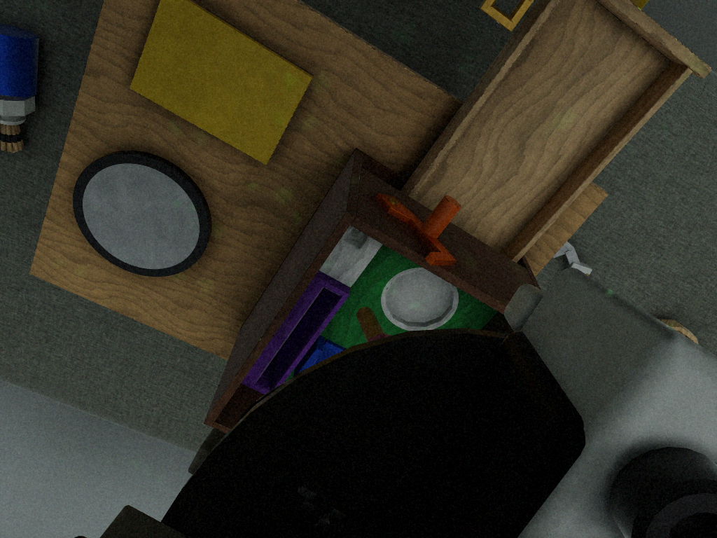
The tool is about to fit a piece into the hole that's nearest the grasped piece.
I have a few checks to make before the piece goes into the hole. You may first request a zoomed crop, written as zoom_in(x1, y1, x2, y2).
zoom_in(230, 180, 450, 400)
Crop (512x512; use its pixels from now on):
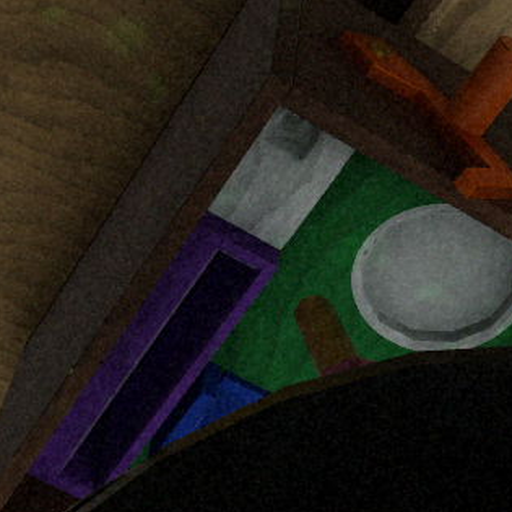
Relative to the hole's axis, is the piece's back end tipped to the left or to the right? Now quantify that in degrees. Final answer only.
Right, 12°
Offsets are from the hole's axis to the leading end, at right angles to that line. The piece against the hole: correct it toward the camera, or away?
toward the camera
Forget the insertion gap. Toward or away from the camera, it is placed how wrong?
Too far away from the camera
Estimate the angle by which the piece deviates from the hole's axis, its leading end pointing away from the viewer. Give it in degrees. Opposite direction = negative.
12
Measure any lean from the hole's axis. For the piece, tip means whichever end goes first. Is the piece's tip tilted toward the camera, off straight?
No.
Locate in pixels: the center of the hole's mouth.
(292, 135)
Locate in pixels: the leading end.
(310, 305)
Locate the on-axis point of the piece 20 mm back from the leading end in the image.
(337, 363)
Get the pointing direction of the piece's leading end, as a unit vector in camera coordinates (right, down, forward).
[-0.19, -0.34, 0.92]
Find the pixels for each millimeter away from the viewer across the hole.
4.6
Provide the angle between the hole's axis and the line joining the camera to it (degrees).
27°
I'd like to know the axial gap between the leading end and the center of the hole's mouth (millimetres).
53 mm
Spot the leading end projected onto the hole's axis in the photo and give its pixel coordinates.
(277, 290)
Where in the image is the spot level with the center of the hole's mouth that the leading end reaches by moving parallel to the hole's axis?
(319, 148)
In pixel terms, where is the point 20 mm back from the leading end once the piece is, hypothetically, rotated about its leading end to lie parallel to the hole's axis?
(305, 386)
